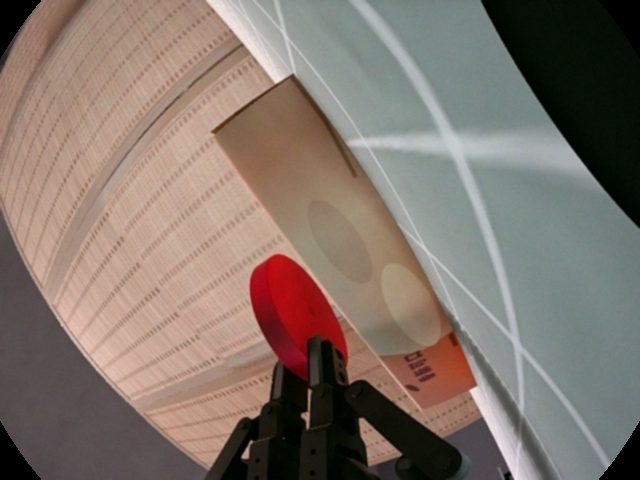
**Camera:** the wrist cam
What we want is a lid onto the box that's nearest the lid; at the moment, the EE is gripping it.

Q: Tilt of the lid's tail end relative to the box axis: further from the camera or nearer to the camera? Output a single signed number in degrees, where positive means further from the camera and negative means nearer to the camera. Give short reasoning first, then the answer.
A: Leading end at (312, 311)
10 mm back along its center line: (301, 317)
If it were straight, that would be at (300, 317)
The difference has a component of 0.0 px further from the camera
At about 0.54 px/mm, that's 0.0 / 0.54 = 0.0 mm
Its tail end leans asin(0.0 / 10) = 0° that way
Final answer: 0

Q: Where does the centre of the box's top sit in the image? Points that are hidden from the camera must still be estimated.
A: (341, 284)

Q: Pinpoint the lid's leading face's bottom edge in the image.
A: (346, 368)

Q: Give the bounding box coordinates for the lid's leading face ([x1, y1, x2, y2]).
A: [266, 253, 348, 374]

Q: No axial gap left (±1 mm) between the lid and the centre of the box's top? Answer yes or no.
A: No

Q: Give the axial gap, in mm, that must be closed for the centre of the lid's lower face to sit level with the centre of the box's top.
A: 29.1 mm

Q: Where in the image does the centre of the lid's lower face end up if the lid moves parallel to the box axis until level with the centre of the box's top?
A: (347, 291)
